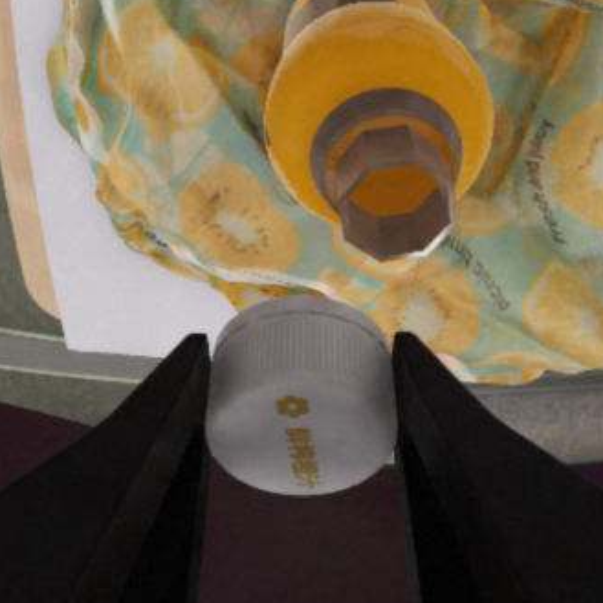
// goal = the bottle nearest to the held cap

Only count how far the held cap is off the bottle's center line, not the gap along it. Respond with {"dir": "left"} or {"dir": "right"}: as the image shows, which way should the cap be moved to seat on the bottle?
{"dir": "right"}
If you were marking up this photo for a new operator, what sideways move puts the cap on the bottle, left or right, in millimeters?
Right, 21 mm
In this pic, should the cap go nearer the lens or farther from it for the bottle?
Nearer
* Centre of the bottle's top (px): [398, 212]
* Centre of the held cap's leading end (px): [302, 361]
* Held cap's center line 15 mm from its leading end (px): [301, 426]
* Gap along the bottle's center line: 32 mm
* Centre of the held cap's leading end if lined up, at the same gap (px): [419, 312]
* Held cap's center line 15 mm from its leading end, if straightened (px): [301, 425]
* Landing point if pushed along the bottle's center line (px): [303, 257]
